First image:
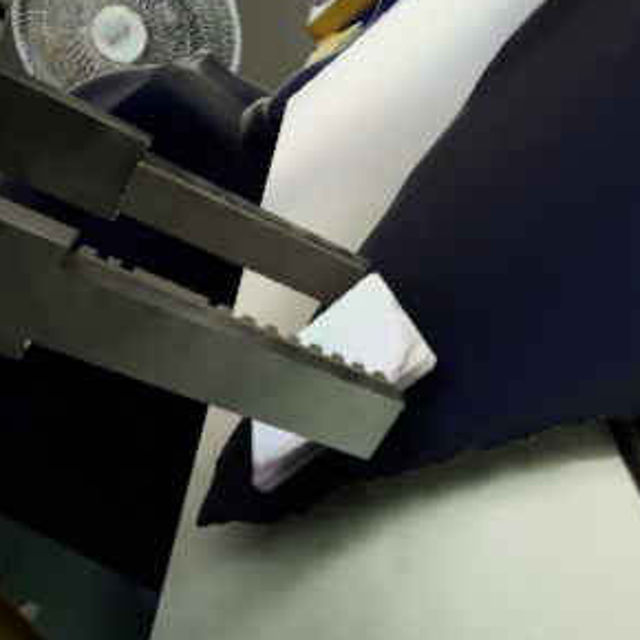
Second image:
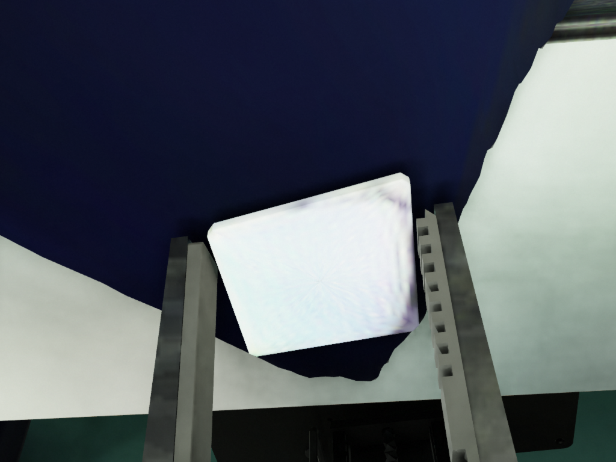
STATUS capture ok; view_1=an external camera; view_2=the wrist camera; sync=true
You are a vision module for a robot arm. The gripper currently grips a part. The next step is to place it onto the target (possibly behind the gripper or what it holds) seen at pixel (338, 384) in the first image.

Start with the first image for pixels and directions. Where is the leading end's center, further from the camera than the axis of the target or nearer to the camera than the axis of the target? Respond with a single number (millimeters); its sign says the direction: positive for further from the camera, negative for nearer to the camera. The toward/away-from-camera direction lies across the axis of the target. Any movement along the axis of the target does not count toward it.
-1.8
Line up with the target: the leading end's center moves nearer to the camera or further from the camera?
further
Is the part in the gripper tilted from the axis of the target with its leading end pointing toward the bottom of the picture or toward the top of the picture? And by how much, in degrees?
0°
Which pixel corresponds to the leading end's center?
(336, 373)
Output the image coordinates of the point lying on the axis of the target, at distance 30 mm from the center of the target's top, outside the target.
(234, 290)
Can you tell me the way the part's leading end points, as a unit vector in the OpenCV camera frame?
[0.64, 0.66, 0.39]
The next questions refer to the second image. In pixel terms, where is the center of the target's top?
(317, 267)
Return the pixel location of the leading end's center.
(321, 268)
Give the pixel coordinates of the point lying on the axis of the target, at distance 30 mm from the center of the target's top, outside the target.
(319, 372)
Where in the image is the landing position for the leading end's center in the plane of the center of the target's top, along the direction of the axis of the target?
(320, 260)
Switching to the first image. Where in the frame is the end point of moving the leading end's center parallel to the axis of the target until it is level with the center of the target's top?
(345, 381)
